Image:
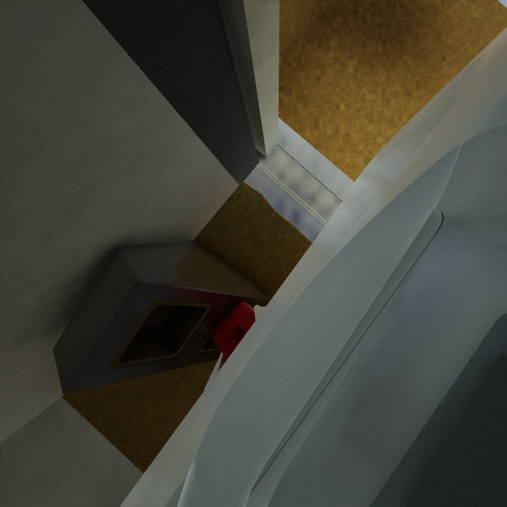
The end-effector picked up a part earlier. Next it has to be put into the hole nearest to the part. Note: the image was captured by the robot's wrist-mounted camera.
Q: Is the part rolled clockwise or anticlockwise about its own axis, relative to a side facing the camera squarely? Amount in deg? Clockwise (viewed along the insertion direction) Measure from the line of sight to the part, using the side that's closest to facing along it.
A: Anticlockwise, 13°
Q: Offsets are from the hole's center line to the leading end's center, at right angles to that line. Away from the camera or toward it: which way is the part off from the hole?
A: toward
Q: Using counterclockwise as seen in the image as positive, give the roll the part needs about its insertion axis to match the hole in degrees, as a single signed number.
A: 13
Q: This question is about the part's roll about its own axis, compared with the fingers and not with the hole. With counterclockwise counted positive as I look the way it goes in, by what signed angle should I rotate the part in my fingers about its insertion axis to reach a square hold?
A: 6°
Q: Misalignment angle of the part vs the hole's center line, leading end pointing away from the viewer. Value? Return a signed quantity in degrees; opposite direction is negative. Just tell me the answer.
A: 9
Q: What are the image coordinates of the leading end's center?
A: [236, 322]
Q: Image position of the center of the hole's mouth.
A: [230, 328]
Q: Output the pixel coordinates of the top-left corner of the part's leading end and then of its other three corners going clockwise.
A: [240, 298], [260, 312], [233, 343], [209, 334]
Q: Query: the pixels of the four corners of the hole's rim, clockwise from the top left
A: [230, 308], [257, 310], [231, 345], [200, 350]
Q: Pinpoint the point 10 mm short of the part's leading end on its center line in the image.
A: [244, 331]
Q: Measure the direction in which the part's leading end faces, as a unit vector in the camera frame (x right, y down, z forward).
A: [-0.59, -0.46, 0.67]
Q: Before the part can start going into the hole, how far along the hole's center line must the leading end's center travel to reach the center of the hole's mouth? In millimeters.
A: 5 mm
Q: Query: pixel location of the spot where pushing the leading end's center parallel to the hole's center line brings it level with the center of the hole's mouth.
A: [233, 318]
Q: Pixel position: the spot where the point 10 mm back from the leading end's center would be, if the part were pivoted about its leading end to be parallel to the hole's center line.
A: [245, 332]
